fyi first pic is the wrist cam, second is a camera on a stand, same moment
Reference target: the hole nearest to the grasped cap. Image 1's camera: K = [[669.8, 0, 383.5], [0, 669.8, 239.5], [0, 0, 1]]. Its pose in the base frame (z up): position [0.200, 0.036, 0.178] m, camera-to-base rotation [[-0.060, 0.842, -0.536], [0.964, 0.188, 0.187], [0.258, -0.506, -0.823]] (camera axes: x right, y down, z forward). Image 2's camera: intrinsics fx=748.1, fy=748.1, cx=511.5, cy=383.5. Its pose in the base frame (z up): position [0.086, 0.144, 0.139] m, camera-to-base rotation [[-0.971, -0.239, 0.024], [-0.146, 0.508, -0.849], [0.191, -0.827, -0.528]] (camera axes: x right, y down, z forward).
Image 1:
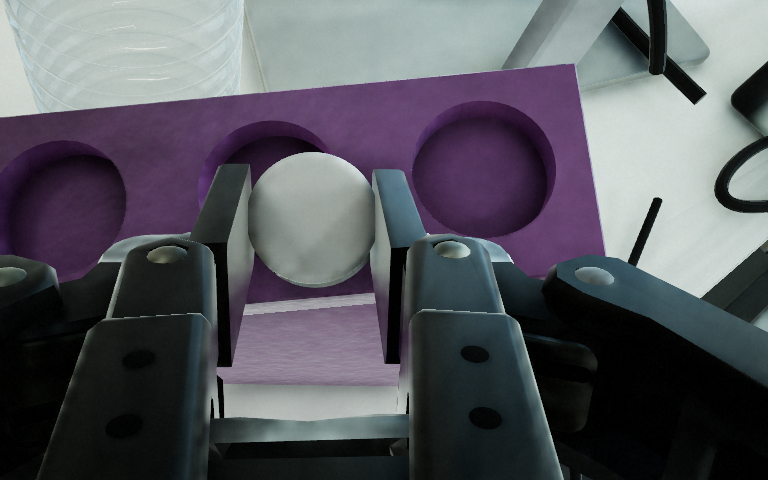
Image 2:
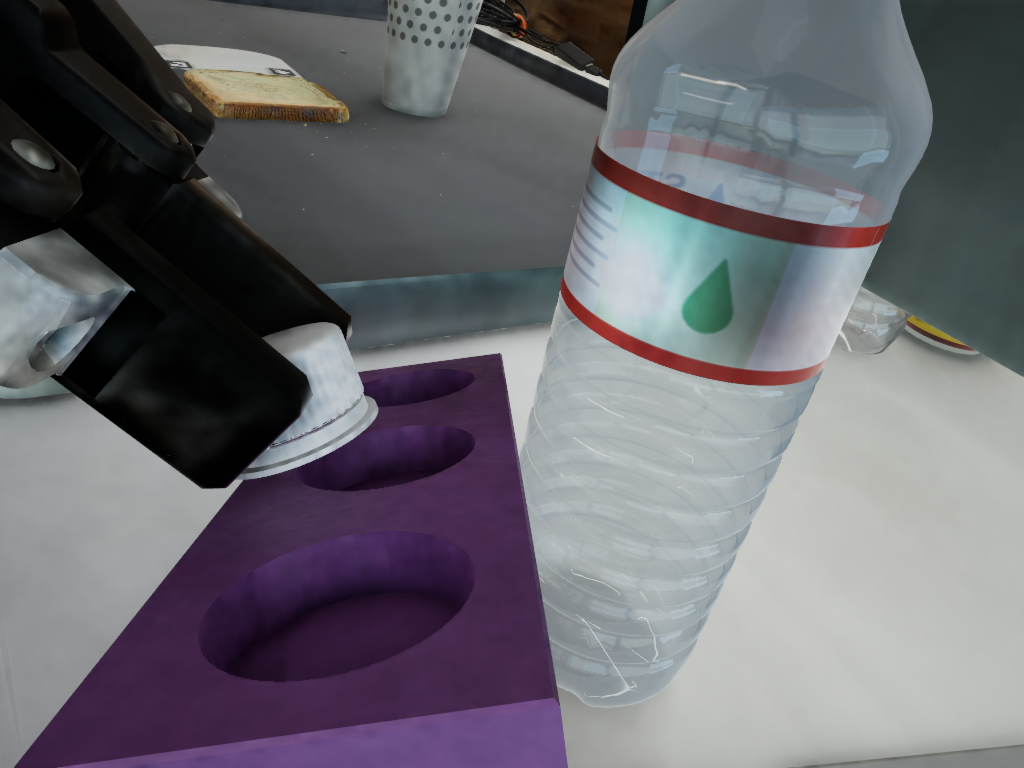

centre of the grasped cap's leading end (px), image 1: x=315, y=223
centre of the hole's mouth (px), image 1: x=268, y=187
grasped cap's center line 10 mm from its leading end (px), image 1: x=314, y=219
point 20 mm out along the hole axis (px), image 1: x=249, y=158
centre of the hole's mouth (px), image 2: x=387, y=454
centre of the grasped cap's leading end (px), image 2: x=301, y=439
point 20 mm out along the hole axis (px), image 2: x=368, y=349
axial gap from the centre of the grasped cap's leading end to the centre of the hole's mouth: 0.85 cm
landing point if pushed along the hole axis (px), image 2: x=311, y=486
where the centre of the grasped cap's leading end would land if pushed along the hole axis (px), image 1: x=320, y=232

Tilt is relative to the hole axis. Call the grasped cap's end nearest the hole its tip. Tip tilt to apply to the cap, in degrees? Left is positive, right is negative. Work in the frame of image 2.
+11°

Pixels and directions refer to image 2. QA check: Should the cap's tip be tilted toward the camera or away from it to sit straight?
The tip should be tilted 2° toward the camera.

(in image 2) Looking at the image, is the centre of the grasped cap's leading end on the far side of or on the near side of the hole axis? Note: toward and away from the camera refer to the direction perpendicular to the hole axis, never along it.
near side

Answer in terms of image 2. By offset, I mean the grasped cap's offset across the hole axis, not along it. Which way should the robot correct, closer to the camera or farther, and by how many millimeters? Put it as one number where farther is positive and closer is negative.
+8.4 mm

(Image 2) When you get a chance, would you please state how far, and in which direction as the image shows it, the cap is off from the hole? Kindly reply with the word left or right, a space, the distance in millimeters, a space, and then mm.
left 13.9 mm

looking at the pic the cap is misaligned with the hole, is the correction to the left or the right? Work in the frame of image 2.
to the right

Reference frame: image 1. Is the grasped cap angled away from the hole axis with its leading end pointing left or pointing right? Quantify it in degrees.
left, 5°

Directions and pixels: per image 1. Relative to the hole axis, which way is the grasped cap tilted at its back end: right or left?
right

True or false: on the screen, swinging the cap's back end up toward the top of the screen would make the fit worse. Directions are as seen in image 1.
False
